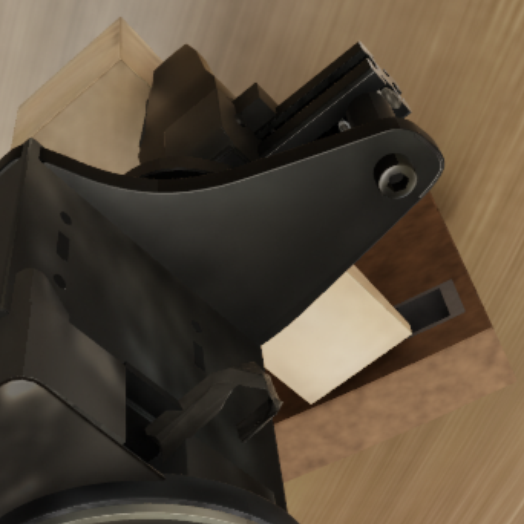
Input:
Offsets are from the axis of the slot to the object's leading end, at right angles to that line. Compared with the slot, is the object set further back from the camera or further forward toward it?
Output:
Further forward
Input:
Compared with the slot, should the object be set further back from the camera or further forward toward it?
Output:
Further back
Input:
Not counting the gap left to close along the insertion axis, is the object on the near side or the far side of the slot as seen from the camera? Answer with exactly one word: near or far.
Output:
near
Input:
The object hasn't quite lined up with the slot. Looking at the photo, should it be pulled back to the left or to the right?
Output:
It should be pulled back to the right.
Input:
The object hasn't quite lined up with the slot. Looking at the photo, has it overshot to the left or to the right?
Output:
It has overshot to the left.
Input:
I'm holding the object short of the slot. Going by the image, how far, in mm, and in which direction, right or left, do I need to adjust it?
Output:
7.9 mm, right
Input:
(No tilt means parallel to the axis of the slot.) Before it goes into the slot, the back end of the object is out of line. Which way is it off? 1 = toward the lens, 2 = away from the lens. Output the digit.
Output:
2
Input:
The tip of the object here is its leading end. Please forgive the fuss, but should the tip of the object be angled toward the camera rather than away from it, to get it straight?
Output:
No
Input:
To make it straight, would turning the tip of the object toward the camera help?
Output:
No
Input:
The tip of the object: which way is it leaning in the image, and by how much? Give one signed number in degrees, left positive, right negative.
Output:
-13°
